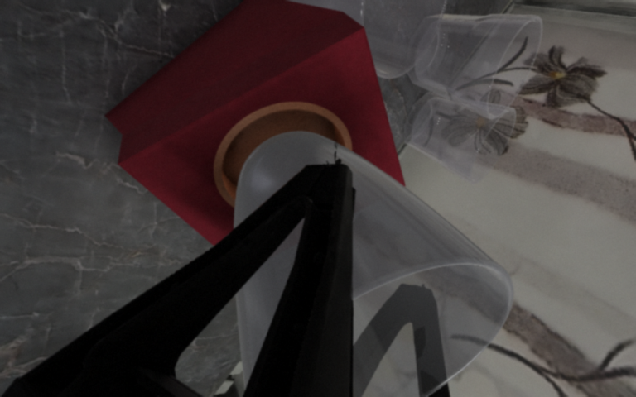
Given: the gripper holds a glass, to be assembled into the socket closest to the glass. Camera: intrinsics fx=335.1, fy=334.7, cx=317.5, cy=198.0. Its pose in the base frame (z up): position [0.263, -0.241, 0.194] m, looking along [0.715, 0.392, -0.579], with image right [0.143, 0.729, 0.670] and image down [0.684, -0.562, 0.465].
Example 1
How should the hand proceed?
Swing the glass's tail end 3° left and 6° away from the camera, pivoting on its leading end. Then push it straight in.
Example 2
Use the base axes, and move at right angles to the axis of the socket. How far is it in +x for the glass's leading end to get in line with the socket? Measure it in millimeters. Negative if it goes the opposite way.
-0.8
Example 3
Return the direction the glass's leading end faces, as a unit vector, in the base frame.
[0.11, 0.36, -0.93]
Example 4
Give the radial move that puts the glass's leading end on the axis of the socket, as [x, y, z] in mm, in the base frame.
[-0.8, 0.0, 0.0]
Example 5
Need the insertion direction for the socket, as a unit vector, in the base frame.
[0.00, 0.40, -0.91]
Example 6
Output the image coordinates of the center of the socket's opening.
[286, 167]
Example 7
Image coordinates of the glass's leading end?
[291, 179]
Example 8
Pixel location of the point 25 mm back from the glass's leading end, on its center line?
[308, 208]
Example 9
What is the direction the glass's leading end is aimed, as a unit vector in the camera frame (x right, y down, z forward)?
[-0.34, -0.56, 0.76]
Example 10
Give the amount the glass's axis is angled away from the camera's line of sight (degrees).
36°
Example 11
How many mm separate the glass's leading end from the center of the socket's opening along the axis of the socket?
8.8 mm
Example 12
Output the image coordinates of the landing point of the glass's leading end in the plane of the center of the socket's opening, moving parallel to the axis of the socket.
[287, 168]
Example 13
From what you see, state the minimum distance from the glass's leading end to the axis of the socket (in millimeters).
0.8 mm
